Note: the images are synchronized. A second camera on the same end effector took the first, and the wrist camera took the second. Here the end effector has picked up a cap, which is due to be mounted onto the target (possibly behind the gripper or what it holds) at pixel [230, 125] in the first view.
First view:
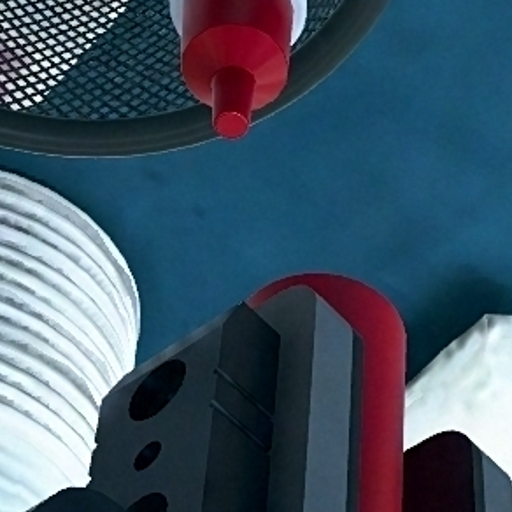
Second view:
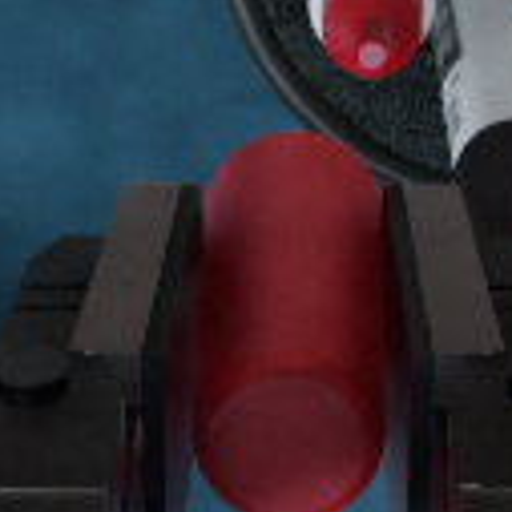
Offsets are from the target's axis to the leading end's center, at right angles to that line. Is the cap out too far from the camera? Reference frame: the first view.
Yes

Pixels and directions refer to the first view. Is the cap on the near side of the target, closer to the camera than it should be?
No

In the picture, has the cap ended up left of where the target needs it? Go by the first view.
No

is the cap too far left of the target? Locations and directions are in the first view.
no
